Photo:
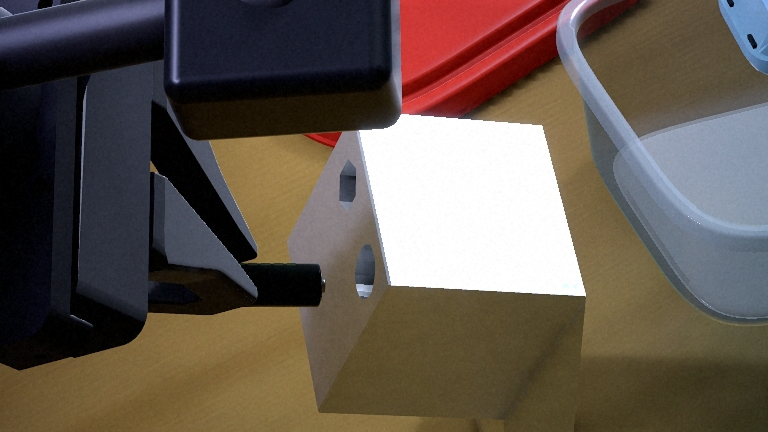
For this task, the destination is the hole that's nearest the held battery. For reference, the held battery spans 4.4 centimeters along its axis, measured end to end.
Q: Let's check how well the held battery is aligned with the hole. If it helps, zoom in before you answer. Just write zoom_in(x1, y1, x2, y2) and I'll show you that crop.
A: zoom_in(230, 220, 410, 400)
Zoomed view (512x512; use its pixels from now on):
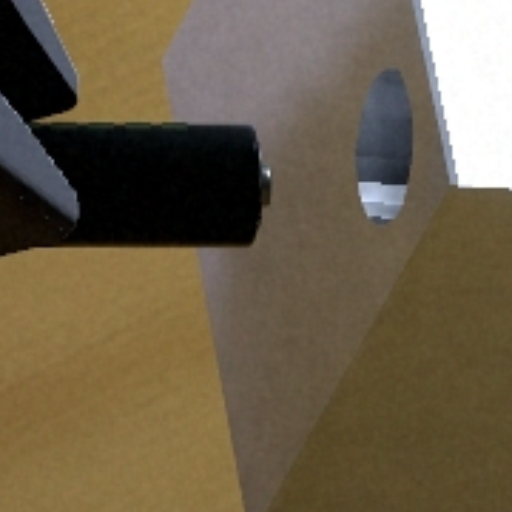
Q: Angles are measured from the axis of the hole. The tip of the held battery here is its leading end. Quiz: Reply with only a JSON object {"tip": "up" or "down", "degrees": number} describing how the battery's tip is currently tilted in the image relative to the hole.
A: {"tip": "up", "degrees": 3}
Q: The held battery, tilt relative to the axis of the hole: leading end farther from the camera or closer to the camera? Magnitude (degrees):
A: Closer, 13°
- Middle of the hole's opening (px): (384,145)
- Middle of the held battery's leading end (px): (269,186)
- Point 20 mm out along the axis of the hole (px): (155,132)
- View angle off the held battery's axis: 83°
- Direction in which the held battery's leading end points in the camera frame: [0.99, 0.01, 0.14]
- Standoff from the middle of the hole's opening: 9.9 mm
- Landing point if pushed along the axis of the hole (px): (382,192)
